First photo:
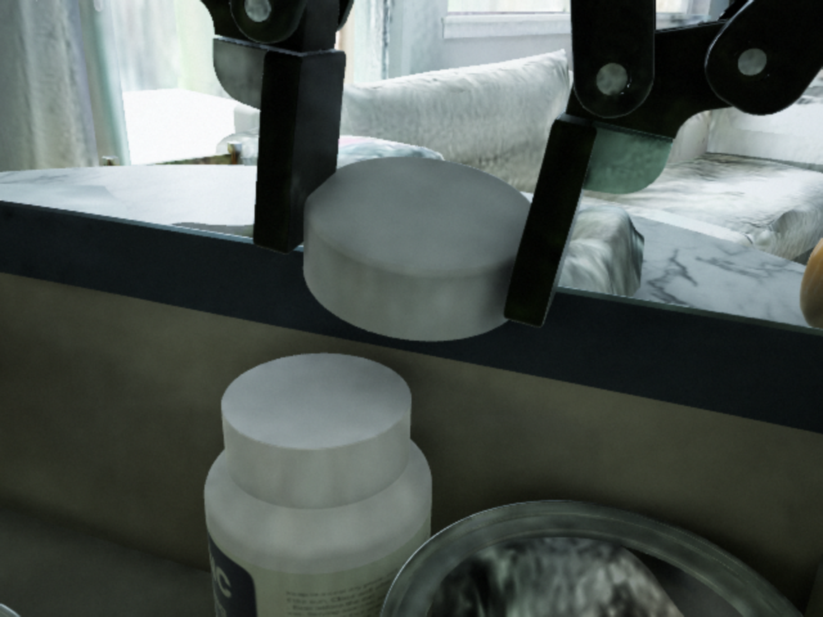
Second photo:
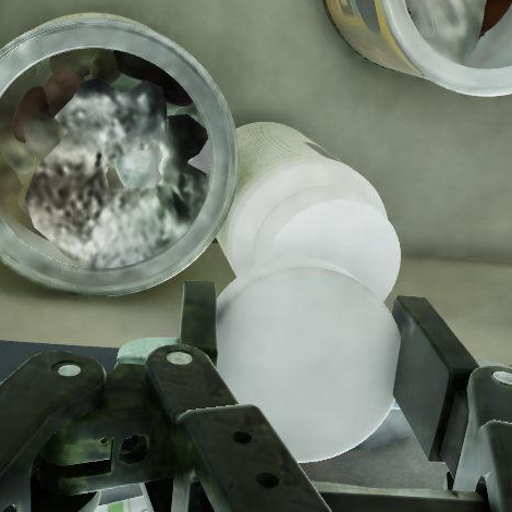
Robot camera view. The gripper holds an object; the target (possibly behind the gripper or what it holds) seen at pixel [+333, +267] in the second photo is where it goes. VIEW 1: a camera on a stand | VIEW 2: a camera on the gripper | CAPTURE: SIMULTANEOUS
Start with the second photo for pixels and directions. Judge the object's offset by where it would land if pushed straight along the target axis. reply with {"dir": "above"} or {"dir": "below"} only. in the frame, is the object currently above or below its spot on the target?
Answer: {"dir": "below"}
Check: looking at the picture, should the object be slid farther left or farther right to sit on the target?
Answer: Farther right
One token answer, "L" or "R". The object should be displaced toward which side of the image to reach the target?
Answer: R
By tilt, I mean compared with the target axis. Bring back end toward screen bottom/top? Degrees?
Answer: Toward screen bottom, 12°
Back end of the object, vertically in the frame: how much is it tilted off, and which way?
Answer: 12°, up
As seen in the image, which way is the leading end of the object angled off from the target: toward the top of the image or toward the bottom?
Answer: bottom
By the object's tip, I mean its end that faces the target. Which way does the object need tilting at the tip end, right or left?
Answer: Left
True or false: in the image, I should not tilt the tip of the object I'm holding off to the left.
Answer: False
